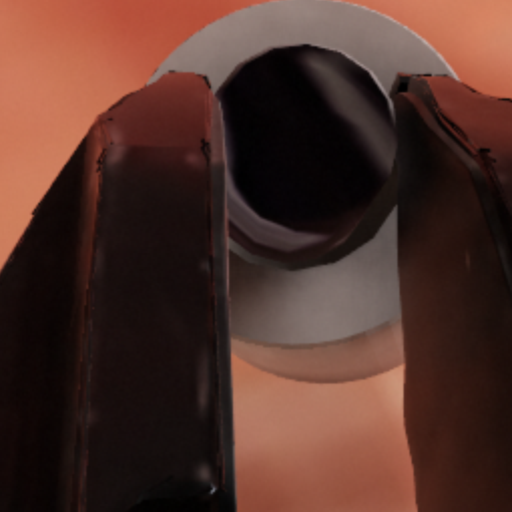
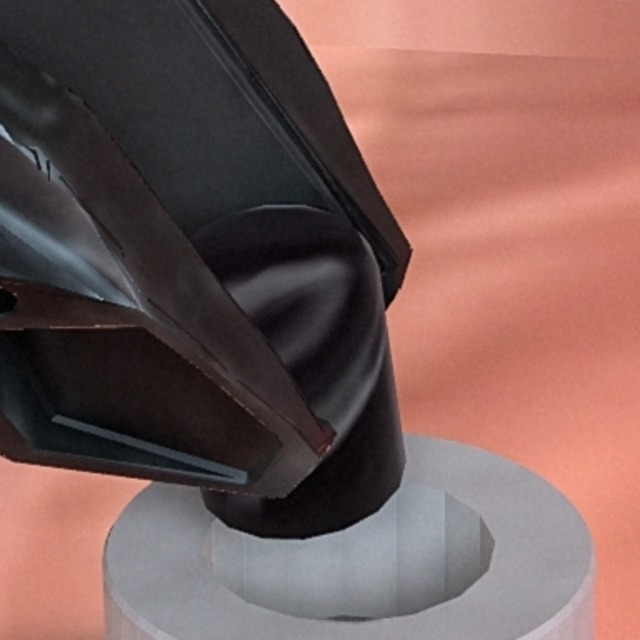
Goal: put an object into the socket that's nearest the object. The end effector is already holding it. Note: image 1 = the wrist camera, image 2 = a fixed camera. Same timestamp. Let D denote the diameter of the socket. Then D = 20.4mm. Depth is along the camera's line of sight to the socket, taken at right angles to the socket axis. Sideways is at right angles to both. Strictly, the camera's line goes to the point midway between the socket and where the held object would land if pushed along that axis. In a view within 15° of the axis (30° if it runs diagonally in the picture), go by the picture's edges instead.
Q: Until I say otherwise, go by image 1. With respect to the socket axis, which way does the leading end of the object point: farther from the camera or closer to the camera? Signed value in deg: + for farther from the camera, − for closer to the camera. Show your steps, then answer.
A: Leading end at [286, 181]
20 mm back along its center line: [305, 121]
If it were straight, that would be at [251, 110]
The difference has a component of 30.4 px closer to the camera
At about 12.39 px/mm, that's 30.4 / 12.39 = 2.5 mm
Its rear end leans asin(2.5 / 20) = 7° that way, so its leading end points farther from the camera
Final answer: 7
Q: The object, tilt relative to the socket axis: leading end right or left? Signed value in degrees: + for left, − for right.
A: 9
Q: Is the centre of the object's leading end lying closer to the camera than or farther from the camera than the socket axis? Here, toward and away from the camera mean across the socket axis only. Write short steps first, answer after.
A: Image 1: leading end at [286, 181], socket at [293, 163]
Image 2: leading end at [301, 472], socket at [348, 546]
Let g be the gap along the axis, d the offset away from image 1's camera, and s the offset to the right in image 1
s ≈ -1.2 mm
In image 1 it looks -1.3 mm out along the axis: 0.31 g + 0.95 d + 0.02 s = -1.3
In image 2 it looks 5.2 mm out along the axis: 0.86 g + 0.04 d - 0.5 s = 5.2
Solving: g = 5.5 mm, d = -3.1 mm
Final answer: Closer
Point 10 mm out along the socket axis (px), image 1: [278, 131]
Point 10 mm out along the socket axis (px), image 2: [347, 422]
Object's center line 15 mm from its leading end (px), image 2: [274, 303]
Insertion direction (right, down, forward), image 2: [0.03, 0.88, 0.48]
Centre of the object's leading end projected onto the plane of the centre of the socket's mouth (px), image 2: [302, 539]
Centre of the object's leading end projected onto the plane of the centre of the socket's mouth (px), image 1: [294, 197]
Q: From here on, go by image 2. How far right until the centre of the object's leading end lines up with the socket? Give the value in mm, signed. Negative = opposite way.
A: 3.2
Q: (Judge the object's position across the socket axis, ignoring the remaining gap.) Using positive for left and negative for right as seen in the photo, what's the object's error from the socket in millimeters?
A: +3.2 mm
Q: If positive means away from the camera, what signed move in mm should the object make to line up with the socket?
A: -1.0 mm
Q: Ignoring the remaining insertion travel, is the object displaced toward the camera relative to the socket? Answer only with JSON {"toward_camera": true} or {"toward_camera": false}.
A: {"toward_camera": false}
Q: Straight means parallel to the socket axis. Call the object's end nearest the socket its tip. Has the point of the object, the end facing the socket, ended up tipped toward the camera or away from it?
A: Away from it
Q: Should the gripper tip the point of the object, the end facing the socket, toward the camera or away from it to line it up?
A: Toward the camera
